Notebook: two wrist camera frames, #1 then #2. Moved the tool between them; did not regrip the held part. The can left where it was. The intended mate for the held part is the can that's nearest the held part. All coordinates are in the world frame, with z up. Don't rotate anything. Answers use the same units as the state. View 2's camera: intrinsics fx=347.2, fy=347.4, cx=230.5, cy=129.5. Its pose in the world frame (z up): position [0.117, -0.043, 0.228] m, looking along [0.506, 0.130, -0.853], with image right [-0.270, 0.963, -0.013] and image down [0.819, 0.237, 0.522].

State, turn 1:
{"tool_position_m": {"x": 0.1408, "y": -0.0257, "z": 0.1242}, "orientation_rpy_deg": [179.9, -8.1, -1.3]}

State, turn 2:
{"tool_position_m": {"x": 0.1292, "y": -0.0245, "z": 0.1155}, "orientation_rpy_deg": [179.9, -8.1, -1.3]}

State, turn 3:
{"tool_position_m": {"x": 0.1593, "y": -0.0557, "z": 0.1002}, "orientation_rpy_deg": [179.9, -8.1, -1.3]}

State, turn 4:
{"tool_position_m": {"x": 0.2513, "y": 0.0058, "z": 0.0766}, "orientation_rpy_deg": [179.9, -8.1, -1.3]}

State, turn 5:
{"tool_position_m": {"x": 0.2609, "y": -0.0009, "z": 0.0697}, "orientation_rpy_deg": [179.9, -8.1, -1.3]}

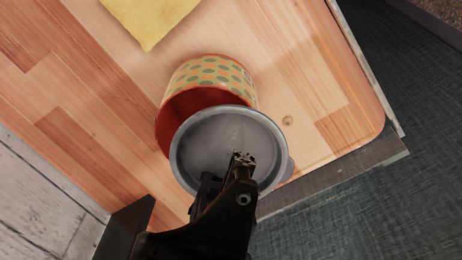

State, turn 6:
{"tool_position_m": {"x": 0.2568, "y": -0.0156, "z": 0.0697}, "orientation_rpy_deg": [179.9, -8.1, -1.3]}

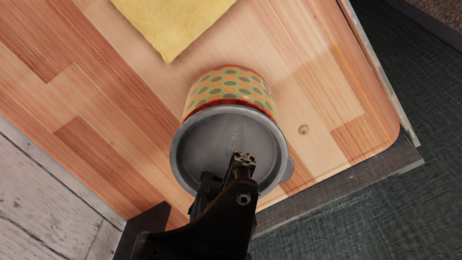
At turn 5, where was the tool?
{"x": 0.2609, "y": -0.0009, "z": 0.0697}
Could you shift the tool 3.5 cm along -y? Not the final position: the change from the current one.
{"x": 0.0000, "y": -0.0350, "z": 0.0000}
